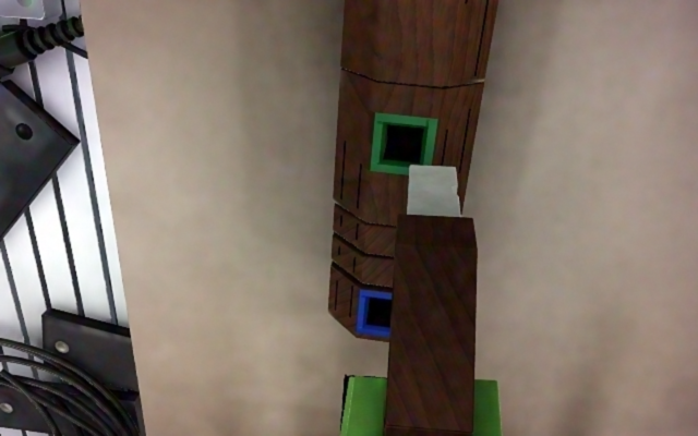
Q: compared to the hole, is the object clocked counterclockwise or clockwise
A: counterclockwise
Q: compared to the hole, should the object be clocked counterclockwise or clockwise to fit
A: clockwise
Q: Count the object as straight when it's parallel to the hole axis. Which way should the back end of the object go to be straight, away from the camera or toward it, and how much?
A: Toward the camera, 4.7 degrees.
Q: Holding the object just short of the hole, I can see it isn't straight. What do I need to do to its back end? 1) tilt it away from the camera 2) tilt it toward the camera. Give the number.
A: 2
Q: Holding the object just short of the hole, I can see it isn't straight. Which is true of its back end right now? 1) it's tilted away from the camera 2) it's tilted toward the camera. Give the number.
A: 1
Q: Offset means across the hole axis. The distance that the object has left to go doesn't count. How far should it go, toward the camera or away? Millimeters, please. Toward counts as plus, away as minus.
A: -5 mm
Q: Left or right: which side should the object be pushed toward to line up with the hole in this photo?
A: left
